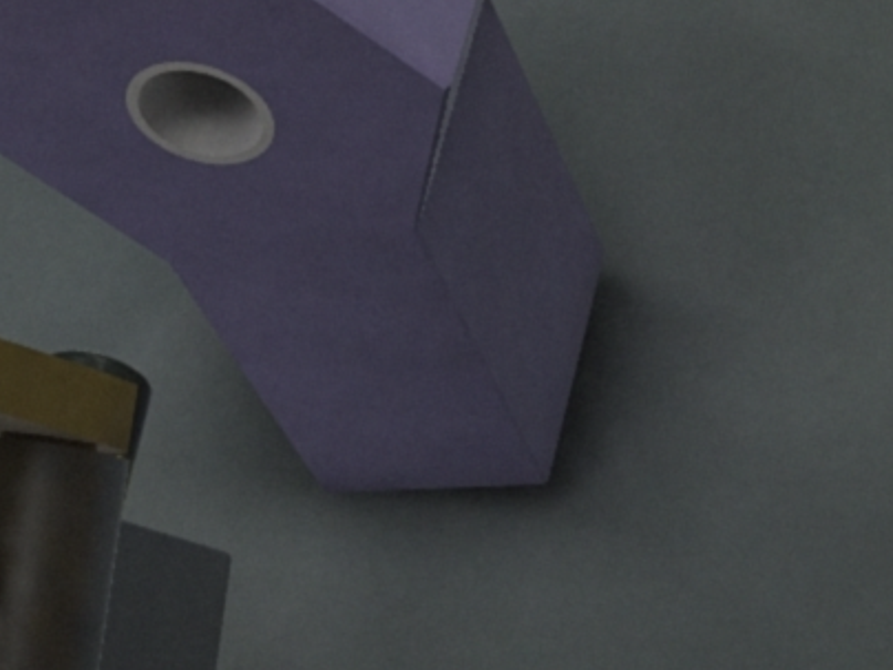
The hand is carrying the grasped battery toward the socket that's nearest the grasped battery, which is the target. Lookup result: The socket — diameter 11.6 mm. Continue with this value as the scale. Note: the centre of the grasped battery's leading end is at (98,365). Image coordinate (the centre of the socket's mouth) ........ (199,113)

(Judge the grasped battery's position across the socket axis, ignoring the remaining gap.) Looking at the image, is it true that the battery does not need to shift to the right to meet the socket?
No

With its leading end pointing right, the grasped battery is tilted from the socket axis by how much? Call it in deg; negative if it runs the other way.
-4.4

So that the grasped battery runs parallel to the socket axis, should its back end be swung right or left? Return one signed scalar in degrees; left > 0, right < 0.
4.4

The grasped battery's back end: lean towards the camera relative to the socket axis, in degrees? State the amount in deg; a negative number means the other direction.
-8.5

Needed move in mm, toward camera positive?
7.9 mm

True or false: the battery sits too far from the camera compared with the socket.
True
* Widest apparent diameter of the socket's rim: 130 px
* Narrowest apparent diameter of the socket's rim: 79 px
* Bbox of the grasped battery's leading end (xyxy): [40, 337, 155, 393]
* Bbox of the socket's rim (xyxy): [137, 70, 262, 156]
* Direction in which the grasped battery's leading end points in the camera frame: [0.21, -0.88, 0.43]
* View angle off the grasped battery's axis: 65.4°
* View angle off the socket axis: 52.4°
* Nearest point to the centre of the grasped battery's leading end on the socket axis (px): (128,322)
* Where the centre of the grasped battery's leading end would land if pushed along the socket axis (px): (169,159)
